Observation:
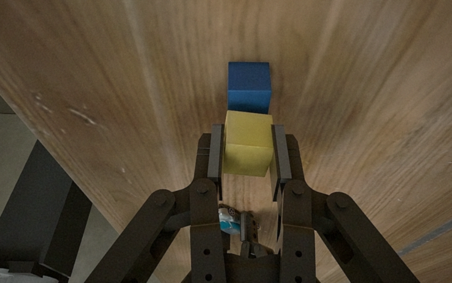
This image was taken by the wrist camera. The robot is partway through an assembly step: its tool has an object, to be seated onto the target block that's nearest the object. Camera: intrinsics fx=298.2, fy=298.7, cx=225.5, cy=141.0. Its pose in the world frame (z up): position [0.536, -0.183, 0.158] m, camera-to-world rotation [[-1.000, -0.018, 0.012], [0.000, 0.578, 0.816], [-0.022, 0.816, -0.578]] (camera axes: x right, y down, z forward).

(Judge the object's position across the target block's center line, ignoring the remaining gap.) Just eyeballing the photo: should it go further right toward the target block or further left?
It should go further right.
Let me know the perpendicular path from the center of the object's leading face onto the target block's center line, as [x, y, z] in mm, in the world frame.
[-1.2, -6.9, 0.0]
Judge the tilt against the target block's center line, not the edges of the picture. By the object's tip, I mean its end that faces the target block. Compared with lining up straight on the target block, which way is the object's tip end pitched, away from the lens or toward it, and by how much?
Away from the lens, 6°
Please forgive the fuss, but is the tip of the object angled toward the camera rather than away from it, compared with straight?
No
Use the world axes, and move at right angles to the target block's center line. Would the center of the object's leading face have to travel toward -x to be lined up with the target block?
yes
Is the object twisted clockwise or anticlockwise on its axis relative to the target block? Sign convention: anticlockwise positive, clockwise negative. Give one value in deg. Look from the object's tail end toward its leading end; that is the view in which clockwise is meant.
-7
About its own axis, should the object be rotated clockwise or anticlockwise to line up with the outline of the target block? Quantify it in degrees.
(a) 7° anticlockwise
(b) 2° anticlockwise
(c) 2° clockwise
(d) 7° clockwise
a
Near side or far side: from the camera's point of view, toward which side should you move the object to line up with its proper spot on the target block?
Near side
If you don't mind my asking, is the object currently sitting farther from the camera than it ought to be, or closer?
farther
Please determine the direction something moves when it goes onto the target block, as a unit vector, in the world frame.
[0.00, 0.00, -1.00]
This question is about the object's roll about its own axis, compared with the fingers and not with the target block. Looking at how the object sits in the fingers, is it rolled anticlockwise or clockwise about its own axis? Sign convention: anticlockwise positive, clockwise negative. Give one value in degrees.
-8
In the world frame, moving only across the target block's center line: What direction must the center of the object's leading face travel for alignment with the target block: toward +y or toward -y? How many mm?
-y, 6.9 mm
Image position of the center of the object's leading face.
[246, 127]
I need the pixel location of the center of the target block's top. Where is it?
[248, 105]
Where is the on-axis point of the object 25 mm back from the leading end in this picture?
[246, 161]
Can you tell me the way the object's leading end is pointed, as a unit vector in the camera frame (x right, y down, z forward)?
[0.03, -0.75, 0.66]
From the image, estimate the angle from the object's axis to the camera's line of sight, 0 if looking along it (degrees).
46°
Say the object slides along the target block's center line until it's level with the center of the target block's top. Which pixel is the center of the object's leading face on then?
[245, 113]
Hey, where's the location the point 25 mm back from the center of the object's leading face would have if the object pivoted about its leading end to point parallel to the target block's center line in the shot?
[246, 163]
